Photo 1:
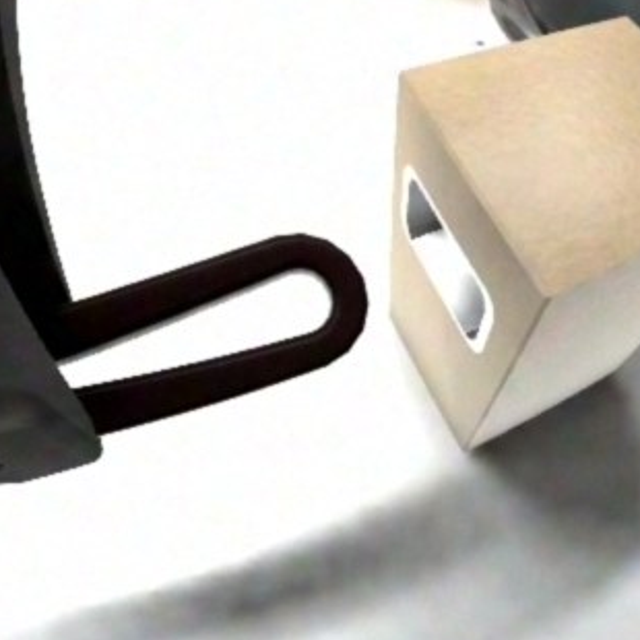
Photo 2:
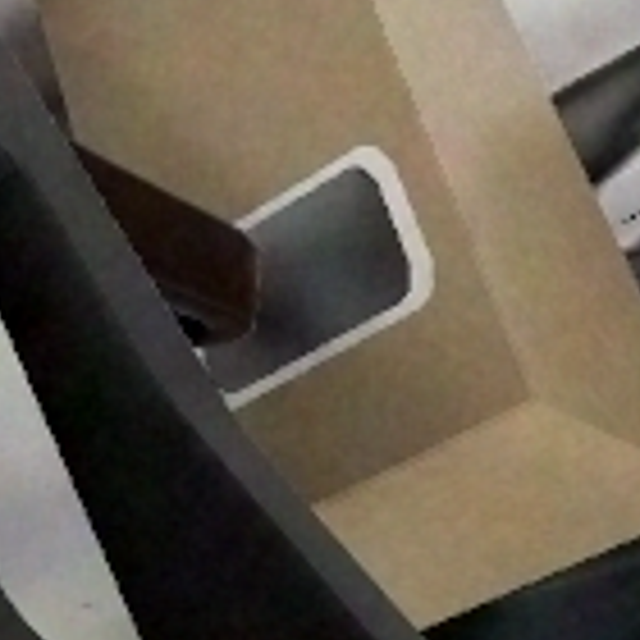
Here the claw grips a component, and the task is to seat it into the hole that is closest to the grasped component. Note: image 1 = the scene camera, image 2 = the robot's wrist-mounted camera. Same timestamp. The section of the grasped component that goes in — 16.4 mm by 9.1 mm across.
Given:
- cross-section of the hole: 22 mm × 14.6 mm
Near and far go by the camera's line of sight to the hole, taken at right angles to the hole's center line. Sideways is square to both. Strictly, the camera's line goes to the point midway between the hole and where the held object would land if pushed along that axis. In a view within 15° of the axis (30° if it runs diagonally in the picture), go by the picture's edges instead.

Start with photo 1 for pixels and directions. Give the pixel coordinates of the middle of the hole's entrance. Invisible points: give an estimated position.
(441, 260)

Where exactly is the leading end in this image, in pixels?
(361, 280)

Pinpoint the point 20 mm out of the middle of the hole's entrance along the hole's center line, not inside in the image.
(304, 311)

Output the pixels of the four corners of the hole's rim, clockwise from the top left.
(410, 170), (488, 301), (472, 346), (405, 229)

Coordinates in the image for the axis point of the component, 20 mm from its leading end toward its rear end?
(208, 333)

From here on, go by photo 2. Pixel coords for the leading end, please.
(217, 308)

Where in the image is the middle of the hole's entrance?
(292, 281)

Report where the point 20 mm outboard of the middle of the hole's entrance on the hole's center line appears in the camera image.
(159, 218)

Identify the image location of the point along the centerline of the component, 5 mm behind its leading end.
(181, 292)

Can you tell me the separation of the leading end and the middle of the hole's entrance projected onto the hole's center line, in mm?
12.4

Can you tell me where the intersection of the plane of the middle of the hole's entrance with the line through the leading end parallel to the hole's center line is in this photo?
(297, 342)

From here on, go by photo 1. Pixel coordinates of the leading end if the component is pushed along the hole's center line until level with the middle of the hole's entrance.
(450, 247)

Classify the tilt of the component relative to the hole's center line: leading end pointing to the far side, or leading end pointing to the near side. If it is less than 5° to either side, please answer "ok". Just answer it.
ok

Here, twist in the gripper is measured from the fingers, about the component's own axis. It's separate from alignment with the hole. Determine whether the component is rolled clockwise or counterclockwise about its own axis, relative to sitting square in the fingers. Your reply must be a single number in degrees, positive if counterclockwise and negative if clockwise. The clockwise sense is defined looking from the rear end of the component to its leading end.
-22

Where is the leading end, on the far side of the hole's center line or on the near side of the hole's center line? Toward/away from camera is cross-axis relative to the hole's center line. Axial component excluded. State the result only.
Near side

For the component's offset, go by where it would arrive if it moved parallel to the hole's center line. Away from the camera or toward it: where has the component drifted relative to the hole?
Toward it

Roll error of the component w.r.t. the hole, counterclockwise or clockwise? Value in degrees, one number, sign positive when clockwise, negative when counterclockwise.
24

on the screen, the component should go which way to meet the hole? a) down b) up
a

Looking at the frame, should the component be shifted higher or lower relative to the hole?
Lower
